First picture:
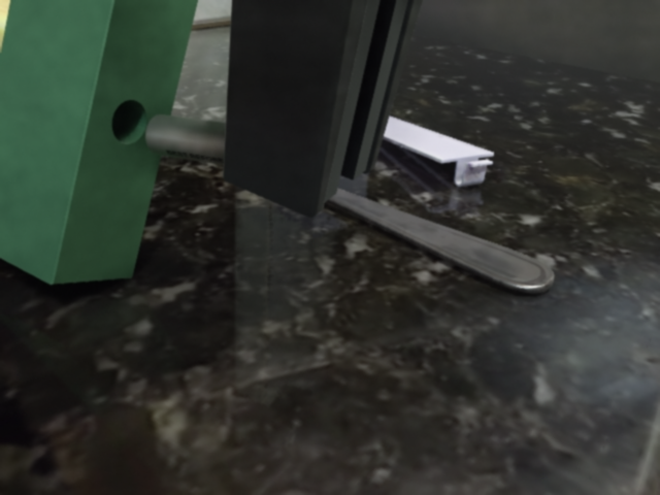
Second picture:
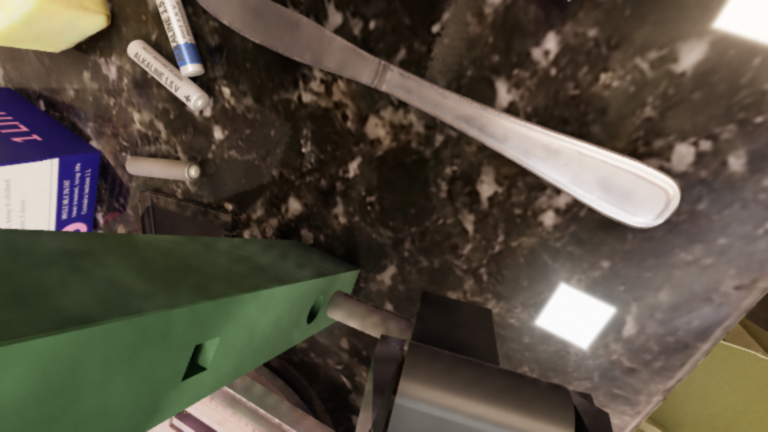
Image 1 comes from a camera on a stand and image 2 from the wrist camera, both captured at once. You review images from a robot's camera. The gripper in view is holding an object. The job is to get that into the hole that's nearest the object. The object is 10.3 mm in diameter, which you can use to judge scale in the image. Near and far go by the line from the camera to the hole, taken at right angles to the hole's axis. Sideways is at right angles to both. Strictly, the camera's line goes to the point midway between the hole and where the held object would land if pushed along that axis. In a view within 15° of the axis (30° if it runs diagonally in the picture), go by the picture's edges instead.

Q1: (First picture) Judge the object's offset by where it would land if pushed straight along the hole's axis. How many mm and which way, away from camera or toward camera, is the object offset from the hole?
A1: 5 mm away from the camera.
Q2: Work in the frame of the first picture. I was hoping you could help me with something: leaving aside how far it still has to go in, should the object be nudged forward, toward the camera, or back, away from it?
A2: forward
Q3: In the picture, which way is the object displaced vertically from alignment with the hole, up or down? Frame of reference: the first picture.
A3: Down
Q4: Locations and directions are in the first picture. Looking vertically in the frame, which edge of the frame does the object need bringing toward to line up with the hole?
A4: The top edge
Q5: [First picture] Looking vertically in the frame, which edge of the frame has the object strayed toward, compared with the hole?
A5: The bottom edge
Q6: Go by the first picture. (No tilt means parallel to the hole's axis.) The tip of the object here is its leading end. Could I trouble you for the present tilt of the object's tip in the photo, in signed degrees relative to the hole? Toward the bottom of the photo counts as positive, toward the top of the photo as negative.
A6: +8°
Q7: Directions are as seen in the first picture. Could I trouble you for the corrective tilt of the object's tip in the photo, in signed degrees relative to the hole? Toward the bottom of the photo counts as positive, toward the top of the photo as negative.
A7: -8°
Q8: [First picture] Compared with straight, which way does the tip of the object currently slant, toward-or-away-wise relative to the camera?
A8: Toward the camera
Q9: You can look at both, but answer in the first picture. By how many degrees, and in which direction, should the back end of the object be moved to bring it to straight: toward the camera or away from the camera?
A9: 5°, toward the camera
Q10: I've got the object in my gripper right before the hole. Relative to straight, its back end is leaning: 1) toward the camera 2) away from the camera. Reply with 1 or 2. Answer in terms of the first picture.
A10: 2
